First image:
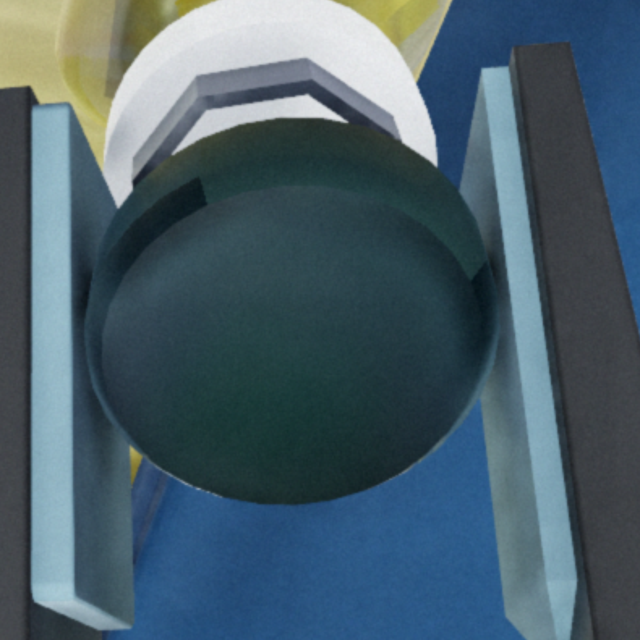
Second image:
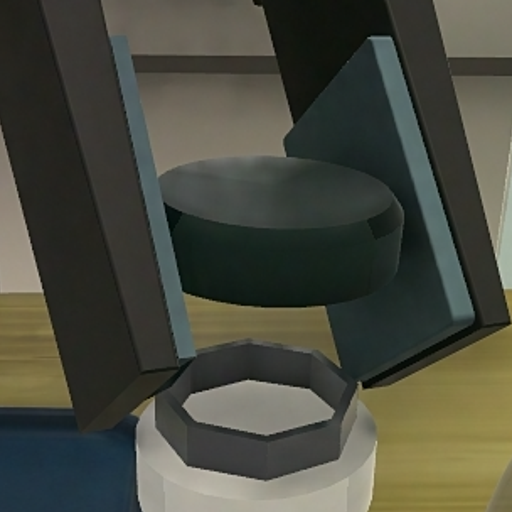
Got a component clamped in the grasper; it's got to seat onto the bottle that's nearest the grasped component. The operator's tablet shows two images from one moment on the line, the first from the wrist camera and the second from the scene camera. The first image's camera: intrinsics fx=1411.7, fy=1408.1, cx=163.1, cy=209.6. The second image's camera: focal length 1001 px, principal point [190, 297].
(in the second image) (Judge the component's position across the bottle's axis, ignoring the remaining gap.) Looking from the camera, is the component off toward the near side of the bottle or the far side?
Near side
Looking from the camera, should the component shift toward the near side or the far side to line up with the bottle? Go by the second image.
Far side
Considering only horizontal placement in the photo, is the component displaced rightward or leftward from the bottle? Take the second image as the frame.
It's displaced rightward.
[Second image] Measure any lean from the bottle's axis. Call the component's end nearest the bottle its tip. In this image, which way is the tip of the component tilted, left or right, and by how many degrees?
Left, 3 degrees
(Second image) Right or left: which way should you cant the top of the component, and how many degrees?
Left, 3 degrees
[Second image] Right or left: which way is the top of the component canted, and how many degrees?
Right, 3 degrees
